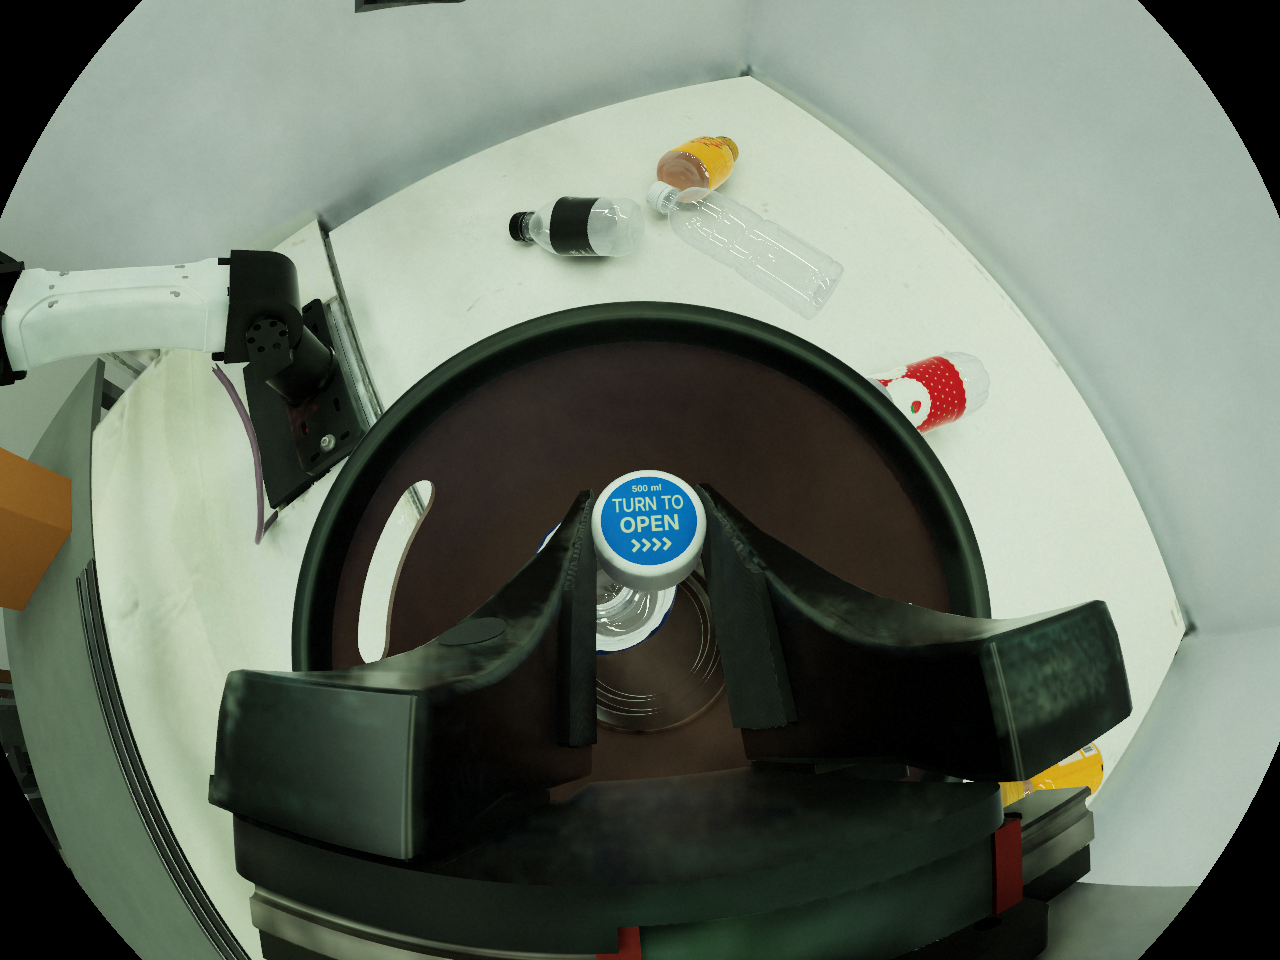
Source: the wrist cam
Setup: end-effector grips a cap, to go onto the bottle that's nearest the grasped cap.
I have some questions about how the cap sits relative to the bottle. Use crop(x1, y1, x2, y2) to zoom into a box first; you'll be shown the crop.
crop(480, 390, 780, 690)
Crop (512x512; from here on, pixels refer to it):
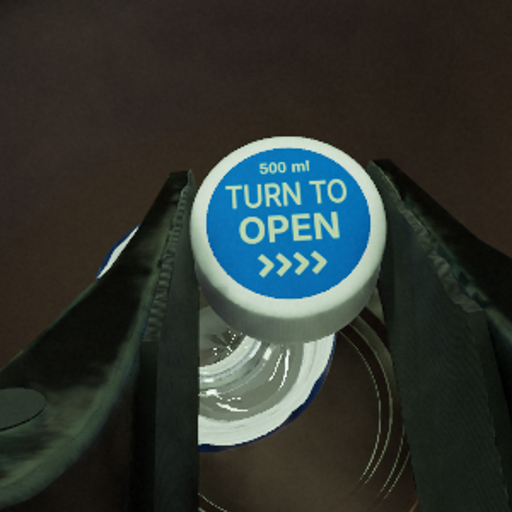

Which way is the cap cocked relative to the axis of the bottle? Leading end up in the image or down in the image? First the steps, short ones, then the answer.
Leading end at [287, 255]
10 mm back along its center line: [288, 232]
If it were straight, that would be at [289, 244]
The difference has a component of 11.8 px up in the image
At about 6.32 px/mm, that's 11.8 / 6.32 = 1.9 mm
Its back end leans asin(1.9 / 10) = 11° that way, so its leading end points down in the image
Answer: down

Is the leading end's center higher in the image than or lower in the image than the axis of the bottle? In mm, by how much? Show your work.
Leading end at [287, 255], bottle at [193, 308]
Gap along the axis ≈ 14.5 mm
Pushed straight on, it lands at [285, 268]
Its miss has a component of 41.1 px up in the image
Scale that way ≈ 5.38 px/mm
Offset = 41.1 / 5.38 = 7.6 mm
Answer: higher, 7.6 mm

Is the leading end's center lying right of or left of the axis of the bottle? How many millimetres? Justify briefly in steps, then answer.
Leading end at [287, 255], bottle at [193, 308]
Gap along the axis ≈ 14.5 mm
Pushed straight on, it lands at [285, 268]
Its miss has a component of 92.0 px right
Scale that way ≈ 5.45 px/mm
Offset = 92.0 / 5.45 = 16.9 mm
Answer: right, 16.9 mm

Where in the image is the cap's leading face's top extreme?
[286, 171]

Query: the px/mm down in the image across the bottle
5.4

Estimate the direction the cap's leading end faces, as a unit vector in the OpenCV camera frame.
[0.01, 0.46, 0.89]

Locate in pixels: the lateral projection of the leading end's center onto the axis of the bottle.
[185, 299]
